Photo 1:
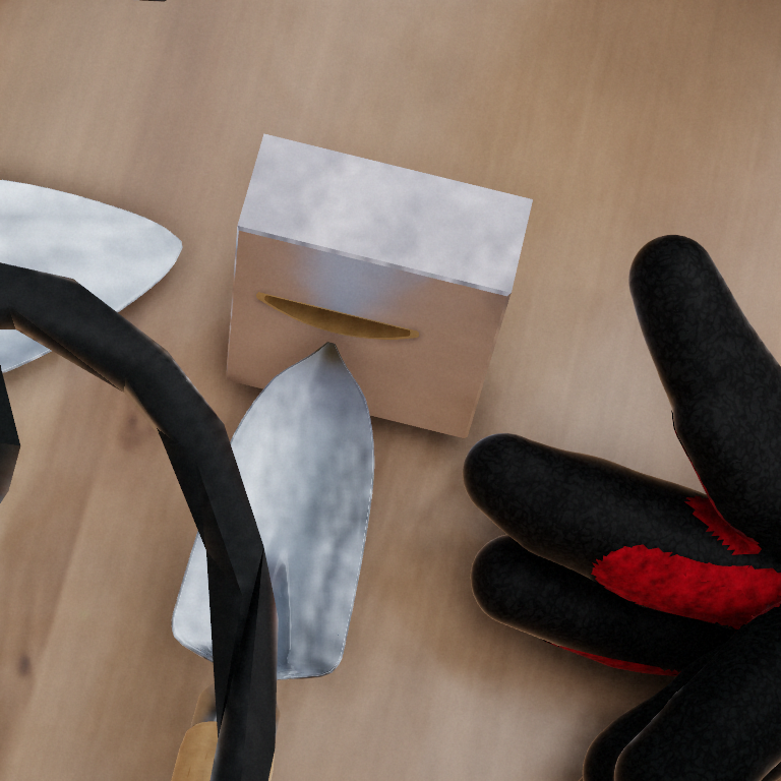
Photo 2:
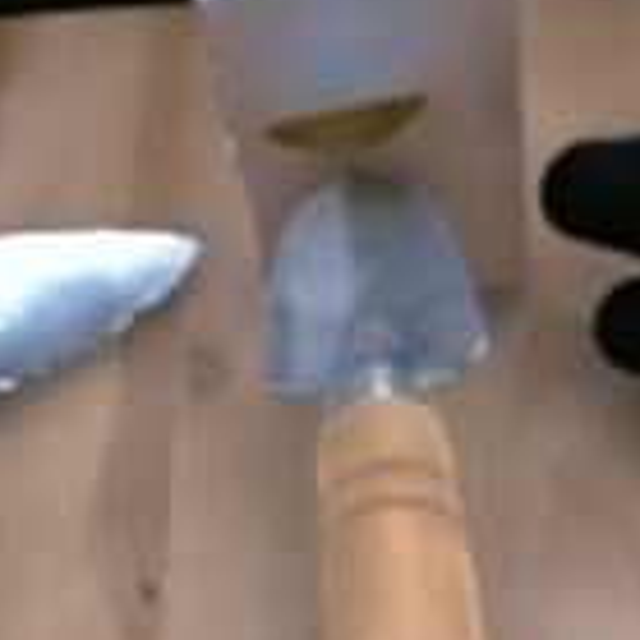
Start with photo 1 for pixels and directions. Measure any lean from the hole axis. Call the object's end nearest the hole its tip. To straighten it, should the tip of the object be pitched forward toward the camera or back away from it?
The tip should be pitched forward toward the camera.
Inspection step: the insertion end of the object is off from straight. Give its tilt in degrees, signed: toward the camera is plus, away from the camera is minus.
-5°
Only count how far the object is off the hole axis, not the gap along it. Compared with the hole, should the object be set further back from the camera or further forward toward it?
Further forward
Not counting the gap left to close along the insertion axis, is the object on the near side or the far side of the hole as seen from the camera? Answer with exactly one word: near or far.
far
